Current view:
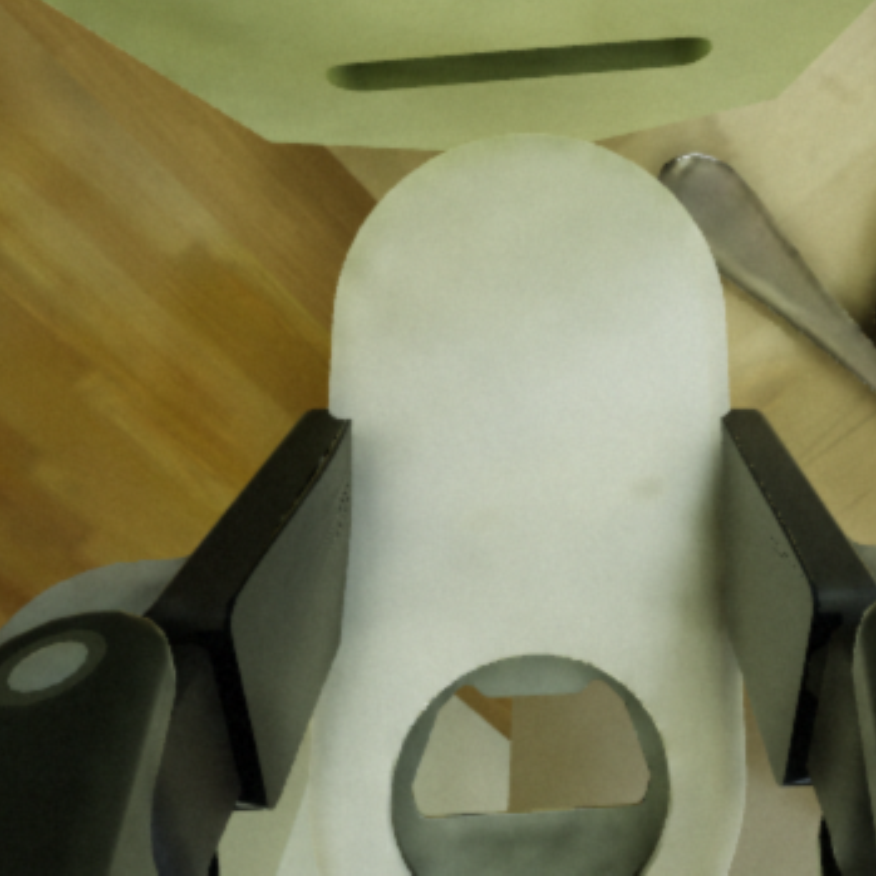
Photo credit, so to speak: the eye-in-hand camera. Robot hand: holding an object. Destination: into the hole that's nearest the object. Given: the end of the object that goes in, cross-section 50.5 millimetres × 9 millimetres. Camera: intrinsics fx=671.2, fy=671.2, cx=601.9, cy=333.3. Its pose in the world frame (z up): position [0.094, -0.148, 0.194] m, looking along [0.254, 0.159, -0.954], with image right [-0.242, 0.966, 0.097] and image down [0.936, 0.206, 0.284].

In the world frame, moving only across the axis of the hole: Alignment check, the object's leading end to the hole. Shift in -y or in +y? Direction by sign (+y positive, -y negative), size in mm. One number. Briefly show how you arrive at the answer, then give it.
Move right ≈ -0.5 mm, along [-0.32, 0.95, 0.00]
Move away from the camera ≈ -0.6 mm, along [0.25, 0.08, -0.96]
y: -0.5 × 0.95 + -0.6 × 0.08 = -0.5 mm
Final answer: -0.5

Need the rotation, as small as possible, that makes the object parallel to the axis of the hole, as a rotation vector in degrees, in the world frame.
[-5, 10, 6]

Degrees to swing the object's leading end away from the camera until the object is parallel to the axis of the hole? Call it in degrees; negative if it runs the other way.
-12

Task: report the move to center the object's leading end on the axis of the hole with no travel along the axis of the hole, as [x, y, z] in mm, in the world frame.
[0.0, -0.5, 0.6]

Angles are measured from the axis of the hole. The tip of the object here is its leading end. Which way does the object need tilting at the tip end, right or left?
Left

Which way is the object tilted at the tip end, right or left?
Right

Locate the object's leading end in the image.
(534, 137)

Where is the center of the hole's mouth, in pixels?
(523, 64)

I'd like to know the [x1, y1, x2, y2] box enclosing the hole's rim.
[327, 38, 711, 90]

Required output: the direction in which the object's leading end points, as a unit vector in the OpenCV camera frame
[-0.02, -0.98, 0.18]

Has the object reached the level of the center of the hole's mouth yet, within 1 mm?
no

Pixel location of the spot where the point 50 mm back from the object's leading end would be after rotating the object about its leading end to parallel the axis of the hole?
(573, 498)

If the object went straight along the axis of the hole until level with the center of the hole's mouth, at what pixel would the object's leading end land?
(526, 66)
